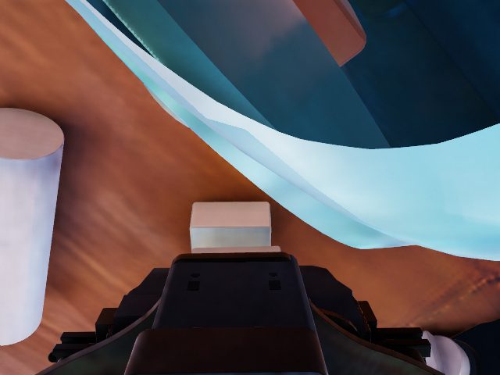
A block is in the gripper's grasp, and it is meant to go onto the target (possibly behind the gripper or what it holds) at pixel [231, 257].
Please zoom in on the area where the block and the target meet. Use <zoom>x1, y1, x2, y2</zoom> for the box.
<zoom>120, 180, 310, 370</zoom>
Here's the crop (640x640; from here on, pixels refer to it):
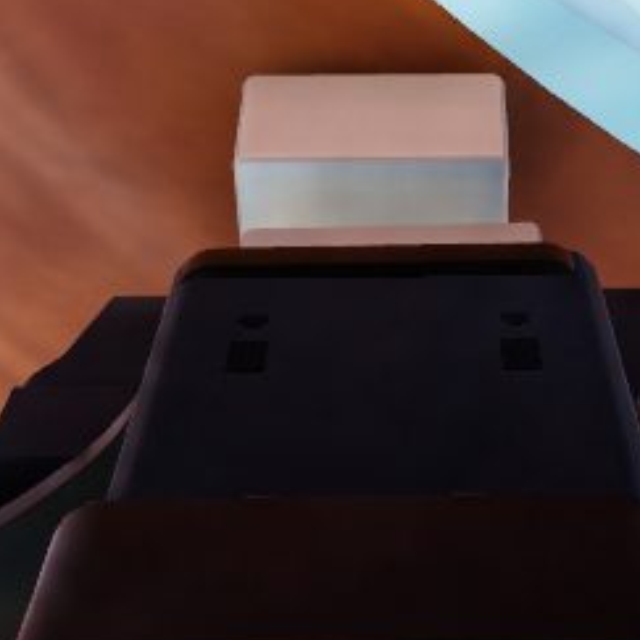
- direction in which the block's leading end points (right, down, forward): [-0.02, -0.24, 0.97]
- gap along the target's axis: 11.4 mm
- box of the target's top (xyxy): [231, 157, 510, 358]
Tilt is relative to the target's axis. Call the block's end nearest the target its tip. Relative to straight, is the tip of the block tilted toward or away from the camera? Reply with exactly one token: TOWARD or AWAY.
AWAY
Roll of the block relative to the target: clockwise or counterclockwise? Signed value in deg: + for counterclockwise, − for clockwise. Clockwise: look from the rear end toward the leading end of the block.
+1
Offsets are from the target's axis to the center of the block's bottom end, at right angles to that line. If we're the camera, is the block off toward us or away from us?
away from us
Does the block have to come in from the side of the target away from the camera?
Yes
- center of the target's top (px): (373,262)
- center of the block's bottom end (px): (394,353)
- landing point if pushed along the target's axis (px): (395,279)
